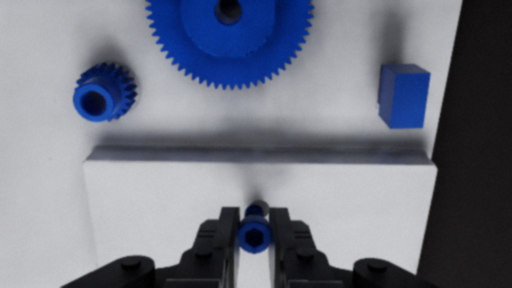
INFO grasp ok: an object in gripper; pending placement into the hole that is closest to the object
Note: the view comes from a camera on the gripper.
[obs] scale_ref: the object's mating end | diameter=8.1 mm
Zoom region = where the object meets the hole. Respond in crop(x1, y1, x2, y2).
crop(210, 180, 310, 280)
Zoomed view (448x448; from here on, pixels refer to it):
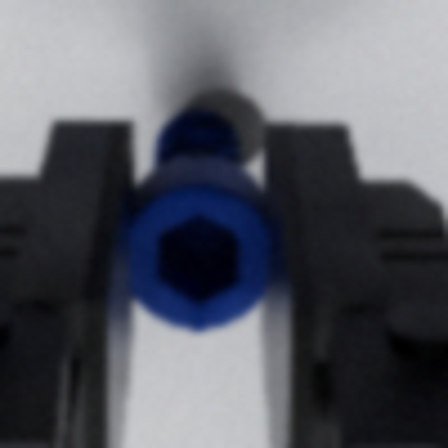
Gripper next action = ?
Swing the object's rear end 14° farther from the camera, pivoting on its leading end. Move the object 2.4 mm right. Then slide it straight in.
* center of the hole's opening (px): (221, 131)
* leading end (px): (197, 148)
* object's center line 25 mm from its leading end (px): (198, 244)
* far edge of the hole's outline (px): (221, 170)
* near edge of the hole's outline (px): (221, 91)
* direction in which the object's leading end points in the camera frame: [-0.01, -0.16, 0.99]
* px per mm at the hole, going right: 10.2
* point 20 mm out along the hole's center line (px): (223, 251)
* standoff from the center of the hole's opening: 3.1 mm
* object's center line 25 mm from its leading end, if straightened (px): (196, 307)
